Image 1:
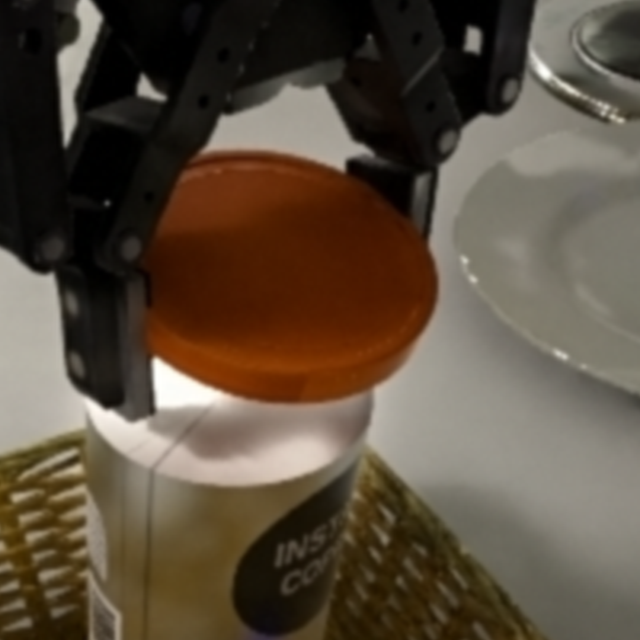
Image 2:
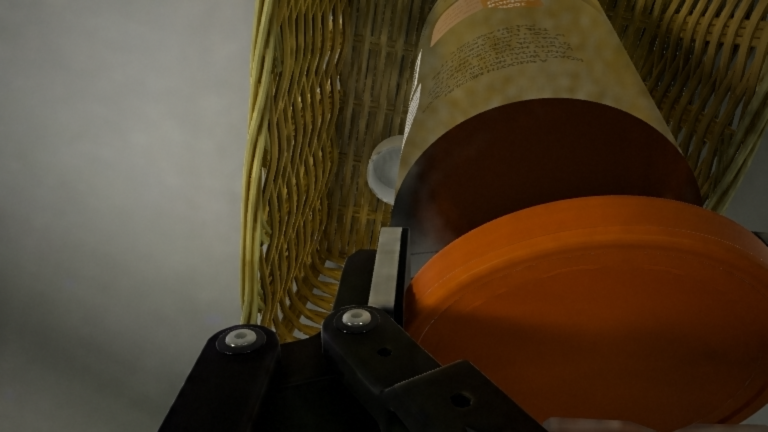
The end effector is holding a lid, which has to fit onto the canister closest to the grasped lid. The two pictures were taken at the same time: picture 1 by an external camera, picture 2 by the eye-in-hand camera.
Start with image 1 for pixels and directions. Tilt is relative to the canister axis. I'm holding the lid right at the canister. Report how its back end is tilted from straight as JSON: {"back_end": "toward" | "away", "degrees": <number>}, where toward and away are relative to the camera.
{"back_end": "toward", "degrees": 6.6}
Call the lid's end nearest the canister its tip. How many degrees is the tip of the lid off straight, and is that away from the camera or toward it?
6.6°, away from the camera
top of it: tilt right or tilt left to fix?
left
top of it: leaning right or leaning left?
right
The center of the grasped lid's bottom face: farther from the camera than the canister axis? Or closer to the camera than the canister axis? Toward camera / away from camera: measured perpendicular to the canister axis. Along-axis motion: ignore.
Farther
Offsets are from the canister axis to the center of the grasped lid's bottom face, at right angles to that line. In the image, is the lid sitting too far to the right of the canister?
Yes
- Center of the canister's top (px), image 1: [227, 389]
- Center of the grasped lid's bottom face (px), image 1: [262, 285]
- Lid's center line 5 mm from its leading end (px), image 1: [268, 268]
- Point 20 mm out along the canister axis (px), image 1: [233, 322]
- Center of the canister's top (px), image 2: [541, 239]
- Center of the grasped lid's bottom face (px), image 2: [582, 333]
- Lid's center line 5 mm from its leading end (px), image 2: [586, 353]
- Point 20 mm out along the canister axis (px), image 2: [550, 293]
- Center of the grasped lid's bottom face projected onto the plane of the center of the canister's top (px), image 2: [565, 249]
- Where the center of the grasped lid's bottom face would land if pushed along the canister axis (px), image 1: [250, 385]
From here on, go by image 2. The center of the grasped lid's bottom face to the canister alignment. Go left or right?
Left
